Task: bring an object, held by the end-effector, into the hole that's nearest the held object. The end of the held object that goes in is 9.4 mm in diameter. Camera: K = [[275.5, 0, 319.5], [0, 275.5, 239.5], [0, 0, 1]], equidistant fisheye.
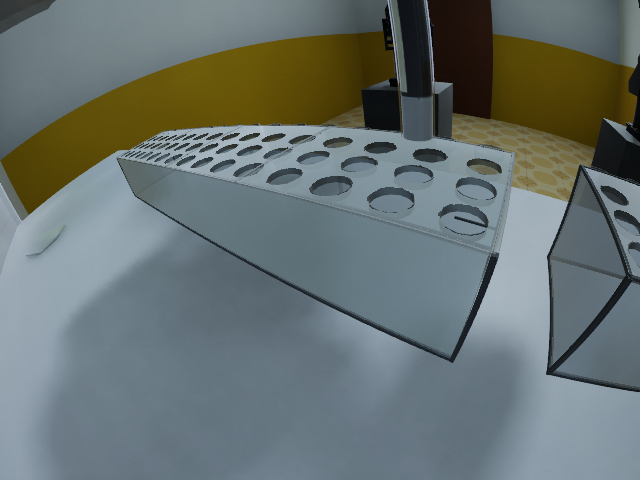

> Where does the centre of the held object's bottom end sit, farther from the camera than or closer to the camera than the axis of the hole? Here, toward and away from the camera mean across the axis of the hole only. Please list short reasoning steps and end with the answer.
Lower end at [418, 136], hole at [413, 174]
Gap along the axis ≈ 11.2 mm
Pushed straight in, it lands at [417, 172]
Its miss has a component of 2.1 px farther from the camera
Scale that way ≈ 1.52 px/mm
Offset = 2.1 / 1.52 = 1.4 mm
So: Farther

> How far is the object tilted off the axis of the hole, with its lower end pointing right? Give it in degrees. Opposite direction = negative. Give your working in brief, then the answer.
Lower end at [418, 136]
30 mm back along its center line: [410, 26]
If it were straight, that would be at [412, 26]
The difference has a component of 2.0 px left
At about 4.07 px/mm, that's 2.0 / 4.07 = 0.5 mm
Its tail end leans asin(0.5 / 30) = 1° that way, so its lower end points right
So: 1

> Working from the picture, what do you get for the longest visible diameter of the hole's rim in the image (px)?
39

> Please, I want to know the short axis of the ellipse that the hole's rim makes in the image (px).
18

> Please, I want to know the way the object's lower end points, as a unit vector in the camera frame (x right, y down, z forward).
[0.17, 0.76, 0.63]

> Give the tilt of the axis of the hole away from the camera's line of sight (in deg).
63

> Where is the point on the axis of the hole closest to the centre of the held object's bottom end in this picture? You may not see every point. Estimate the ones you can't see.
[414, 137]
